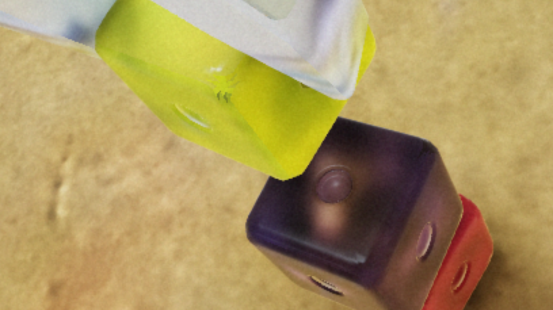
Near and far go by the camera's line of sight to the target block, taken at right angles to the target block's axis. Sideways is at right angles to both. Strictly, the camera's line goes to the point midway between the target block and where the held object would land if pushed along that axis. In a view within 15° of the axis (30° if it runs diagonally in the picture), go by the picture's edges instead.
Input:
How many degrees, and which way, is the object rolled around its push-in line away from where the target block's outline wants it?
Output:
4° clockwise.
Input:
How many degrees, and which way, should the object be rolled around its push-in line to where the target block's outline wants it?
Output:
4° counterclockwise.
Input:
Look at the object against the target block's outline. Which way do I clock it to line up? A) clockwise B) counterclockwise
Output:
B
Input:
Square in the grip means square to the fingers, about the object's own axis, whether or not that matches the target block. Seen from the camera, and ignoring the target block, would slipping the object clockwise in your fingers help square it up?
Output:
No
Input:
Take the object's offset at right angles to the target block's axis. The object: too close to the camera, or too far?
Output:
Too far
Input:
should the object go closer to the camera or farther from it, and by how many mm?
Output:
closer to the camera, 14.0 mm
